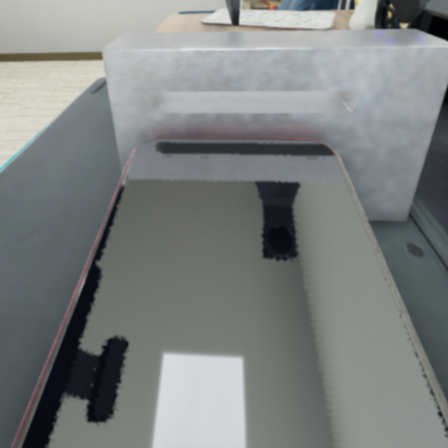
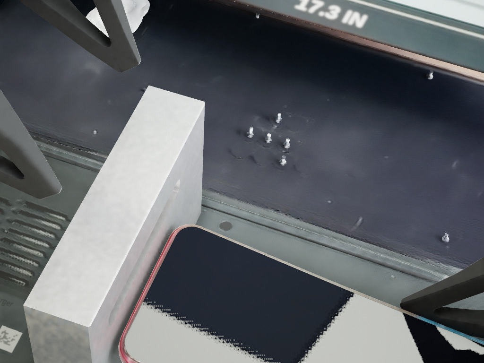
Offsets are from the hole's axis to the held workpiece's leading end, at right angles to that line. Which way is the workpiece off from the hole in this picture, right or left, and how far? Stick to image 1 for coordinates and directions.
Left, 9 mm

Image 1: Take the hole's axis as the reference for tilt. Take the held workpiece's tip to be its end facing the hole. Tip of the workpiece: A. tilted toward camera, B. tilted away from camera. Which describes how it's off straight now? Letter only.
A

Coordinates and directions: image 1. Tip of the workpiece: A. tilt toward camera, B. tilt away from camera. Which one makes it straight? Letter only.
B

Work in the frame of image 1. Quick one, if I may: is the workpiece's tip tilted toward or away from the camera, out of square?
Toward

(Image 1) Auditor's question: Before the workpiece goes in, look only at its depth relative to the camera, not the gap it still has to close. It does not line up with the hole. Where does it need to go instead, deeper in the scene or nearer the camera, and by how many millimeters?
Nearer the camera, 16 mm

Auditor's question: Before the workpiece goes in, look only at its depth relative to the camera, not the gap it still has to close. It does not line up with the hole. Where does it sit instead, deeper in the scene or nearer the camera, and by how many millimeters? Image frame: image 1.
Deeper in the scene, 16 mm

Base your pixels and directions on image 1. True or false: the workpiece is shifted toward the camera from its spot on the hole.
False
